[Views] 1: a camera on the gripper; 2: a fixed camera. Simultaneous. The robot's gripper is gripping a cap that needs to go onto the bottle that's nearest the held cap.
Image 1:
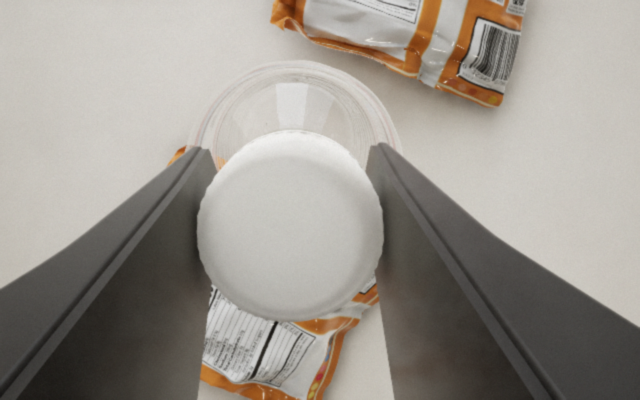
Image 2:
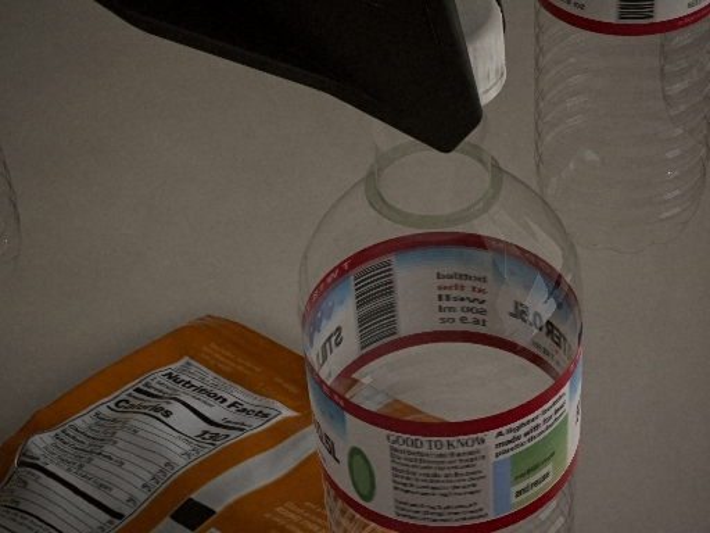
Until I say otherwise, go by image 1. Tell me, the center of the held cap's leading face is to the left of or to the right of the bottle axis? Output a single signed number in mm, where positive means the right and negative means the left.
0
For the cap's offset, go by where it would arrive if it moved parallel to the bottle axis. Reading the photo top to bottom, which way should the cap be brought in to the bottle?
Toward the bottom
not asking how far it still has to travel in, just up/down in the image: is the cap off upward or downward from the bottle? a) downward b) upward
b
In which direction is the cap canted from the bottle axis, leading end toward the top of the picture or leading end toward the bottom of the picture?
Up
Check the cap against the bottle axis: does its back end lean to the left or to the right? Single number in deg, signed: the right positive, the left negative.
0
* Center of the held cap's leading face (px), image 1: (293, 212)
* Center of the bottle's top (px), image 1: (293, 192)
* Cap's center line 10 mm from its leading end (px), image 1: (291, 228)
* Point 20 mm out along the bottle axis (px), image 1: (291, 212)
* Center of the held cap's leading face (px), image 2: (435, 76)
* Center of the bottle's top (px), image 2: (433, 178)
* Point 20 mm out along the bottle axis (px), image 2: (428, 102)
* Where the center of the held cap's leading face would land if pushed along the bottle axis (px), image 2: (440, 180)
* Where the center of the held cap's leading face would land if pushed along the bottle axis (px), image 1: (294, 185)
